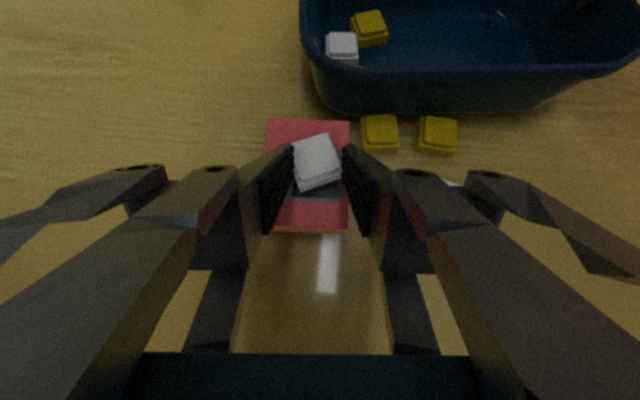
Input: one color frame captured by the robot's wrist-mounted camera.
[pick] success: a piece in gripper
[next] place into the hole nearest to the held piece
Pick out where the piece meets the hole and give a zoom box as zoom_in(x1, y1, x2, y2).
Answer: zoom_in(260, 130, 370, 240)
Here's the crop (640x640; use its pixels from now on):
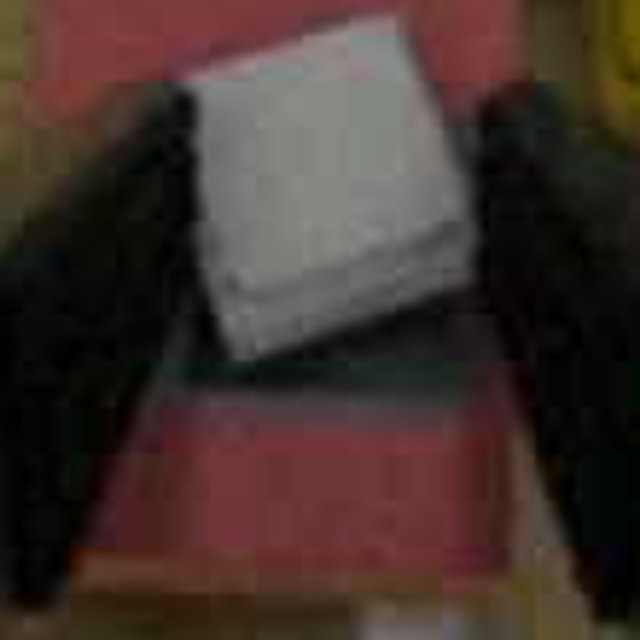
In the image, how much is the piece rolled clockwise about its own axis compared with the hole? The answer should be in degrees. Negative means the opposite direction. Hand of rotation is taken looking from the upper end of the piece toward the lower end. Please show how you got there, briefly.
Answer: Across its lower end, its midline runs from [190, 248] to [436, 164]
Matched to the hole, that would run from [184, 199] to [446, 212]
So it's rolled about 23° counterclockwise
Answer: -23
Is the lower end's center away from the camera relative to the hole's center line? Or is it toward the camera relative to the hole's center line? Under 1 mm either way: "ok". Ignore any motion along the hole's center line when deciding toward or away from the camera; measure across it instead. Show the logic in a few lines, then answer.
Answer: Lower end at [315, 205], hole at [319, 261]
Gap along the axis ≈ 1.7 mm
Pushed straight in, it lands at [315, 211]
Its miss has a component of 50.2 px away from the camera
Scale that way ≈ 7.72 px/mm
Offset = 50.2 / 7.72 = 6.5 mm
Answer: away
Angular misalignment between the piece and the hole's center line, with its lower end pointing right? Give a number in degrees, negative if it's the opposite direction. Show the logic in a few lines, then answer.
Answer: Lower end at [315, 205]
10 mm back along its center line: [313, 166]
If it were straight, that would be at [311, 166]
The difference has a component of 1.3 px right
At about 9.03 px/mm, that's 1.3 / 9.03 = 0.1 mm
Its upper end leans asin(0.1 / 10) = 1° that way, so its lower end points left
Answer: -1
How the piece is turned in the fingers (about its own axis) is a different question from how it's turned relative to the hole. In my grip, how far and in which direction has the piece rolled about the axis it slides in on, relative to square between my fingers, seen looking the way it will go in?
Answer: 21° counterclockwise
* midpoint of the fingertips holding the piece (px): [337, 180]
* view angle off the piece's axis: 26 degrees
